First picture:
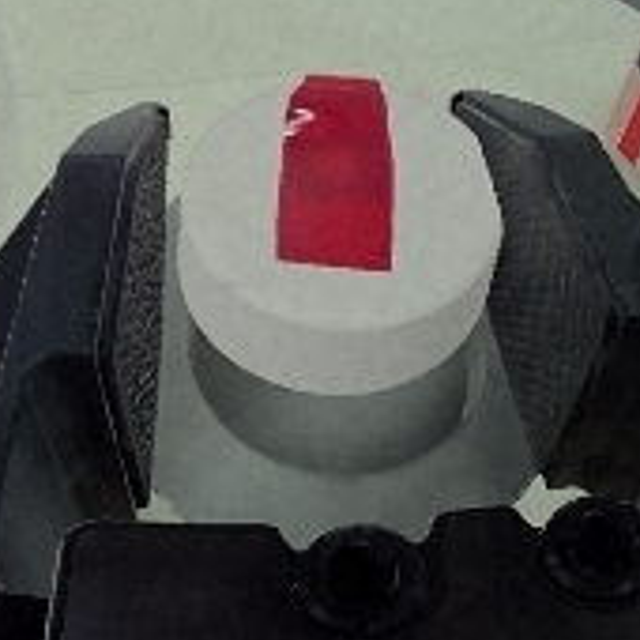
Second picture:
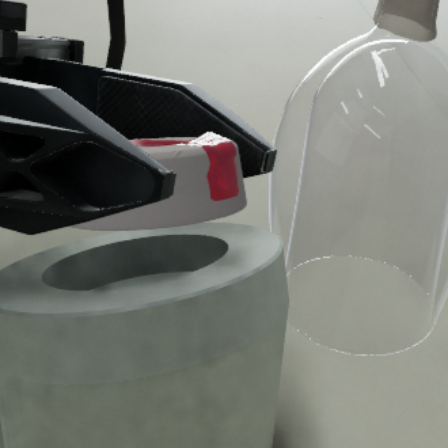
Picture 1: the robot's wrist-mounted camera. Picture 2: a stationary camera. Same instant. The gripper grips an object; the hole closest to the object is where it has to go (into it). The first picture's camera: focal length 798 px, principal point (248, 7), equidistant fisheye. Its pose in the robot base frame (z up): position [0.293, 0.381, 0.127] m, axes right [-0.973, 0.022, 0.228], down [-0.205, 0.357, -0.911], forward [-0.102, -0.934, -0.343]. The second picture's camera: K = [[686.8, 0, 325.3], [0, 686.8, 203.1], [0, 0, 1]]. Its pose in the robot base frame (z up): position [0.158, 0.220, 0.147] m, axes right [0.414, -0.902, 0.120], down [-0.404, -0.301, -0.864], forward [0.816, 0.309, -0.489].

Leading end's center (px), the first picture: (336, 255)
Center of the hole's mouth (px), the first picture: (341, 333)
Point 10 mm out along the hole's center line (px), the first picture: (351, 297)
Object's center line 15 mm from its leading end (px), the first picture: (346, 180)
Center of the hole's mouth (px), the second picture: (137, 259)
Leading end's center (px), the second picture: (156, 211)
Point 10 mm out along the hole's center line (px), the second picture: (130, 216)
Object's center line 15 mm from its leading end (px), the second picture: (150, 143)
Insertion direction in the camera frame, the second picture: [0.10, 0.97, 0.21]
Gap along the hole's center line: 10.8 mm
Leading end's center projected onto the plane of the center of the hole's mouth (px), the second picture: (163, 257)
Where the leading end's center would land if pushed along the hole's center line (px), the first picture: (326, 297)
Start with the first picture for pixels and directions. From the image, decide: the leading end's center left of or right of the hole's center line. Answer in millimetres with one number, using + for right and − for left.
-3.3
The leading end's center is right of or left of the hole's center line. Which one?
Left
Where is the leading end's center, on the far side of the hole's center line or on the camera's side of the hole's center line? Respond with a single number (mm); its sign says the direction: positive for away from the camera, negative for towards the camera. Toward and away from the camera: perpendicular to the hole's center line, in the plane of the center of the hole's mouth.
5.2
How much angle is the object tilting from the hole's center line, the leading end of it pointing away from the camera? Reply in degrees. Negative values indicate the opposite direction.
-1
